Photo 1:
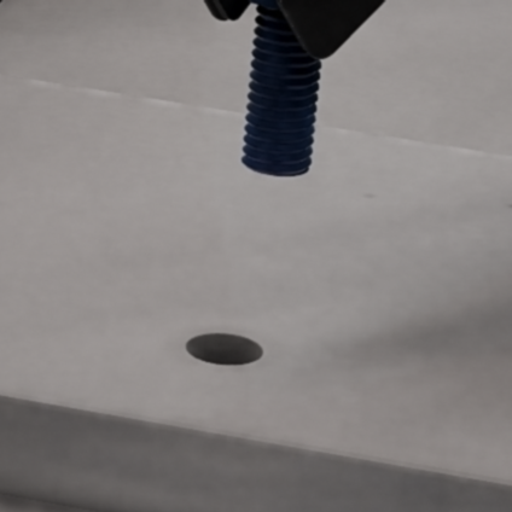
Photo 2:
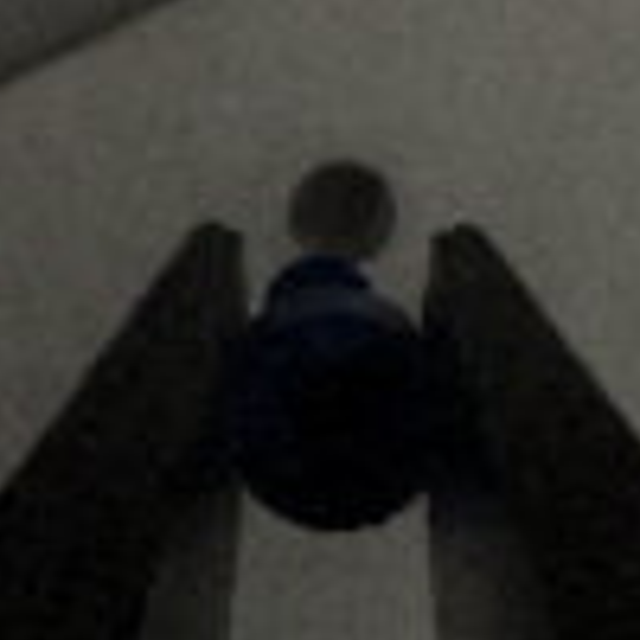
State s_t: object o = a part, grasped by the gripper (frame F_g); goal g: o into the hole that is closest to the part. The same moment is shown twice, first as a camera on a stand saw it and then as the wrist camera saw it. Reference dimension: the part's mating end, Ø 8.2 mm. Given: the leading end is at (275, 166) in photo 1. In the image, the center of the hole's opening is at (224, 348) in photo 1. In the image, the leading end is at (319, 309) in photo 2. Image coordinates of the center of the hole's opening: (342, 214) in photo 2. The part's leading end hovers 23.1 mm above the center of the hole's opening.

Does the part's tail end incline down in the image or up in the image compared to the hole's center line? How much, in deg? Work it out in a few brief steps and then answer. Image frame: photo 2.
Leading end at (319, 309)
20 mm back along its center line: (329, 380)
If it were straight, that would be at (331, 377)
The difference has a component of 2.7 px down in the image
At about 16.1 px/mm, that's 2.7 / 16.1 = 0.2 mm
Its tail end leans asin(0.2 / 20) = 1° that way, so its leading end points up in the image
Answer: Down, 1 deg
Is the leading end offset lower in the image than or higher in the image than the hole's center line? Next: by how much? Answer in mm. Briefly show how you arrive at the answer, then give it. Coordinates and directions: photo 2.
Leading end at (319, 309), hole at (342, 214)
Gap along the axis ≈ 23.1 mm
Pushed straight in, it lands at (309, 252)
Its miss has a component of 37.5 px down in the image
Scale that way ≈ 11.67 px/mm
Offset = 37.5 / 11.67 = 3.2 mm
Answer: Lower, 3.2 mm
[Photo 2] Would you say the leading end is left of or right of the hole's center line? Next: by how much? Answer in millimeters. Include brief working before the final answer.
Leading end at (319, 309), hole at (342, 214)
Gap along the axis ≈ 23.1 mm
Pushed straight in, it lands at (309, 252)
Its miss has a component of 32.3 px left
Scale that way ≈ 11.81 px/mm
Offset = 32.3 / 11.81 = 2.7 mm
Answer: Left, 2.7 mm
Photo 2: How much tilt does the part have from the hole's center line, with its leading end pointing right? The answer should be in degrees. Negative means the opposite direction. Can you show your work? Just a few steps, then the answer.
Leading end at (319, 309)
20 mm back along its center line: (329, 380)
If it were straight, that would be at (331, 377)
The difference has a component of 2.5 px left
At about 16.47 px/mm, that's 2.5 / 16.47 = 0.2 mm
Its tail end leans asin(0.2 / 20) = 1° that way, so its leading end points right
Answer: 1
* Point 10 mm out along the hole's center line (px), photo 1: (231, 270)
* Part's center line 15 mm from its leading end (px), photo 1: (288, 42)
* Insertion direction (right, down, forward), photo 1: [-0.09, 0.91, 0.41]
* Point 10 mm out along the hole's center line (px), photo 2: (348, 234)
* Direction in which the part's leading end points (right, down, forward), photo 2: [-0.02, -0.13, 0.99]
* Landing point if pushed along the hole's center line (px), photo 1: (259, 348)
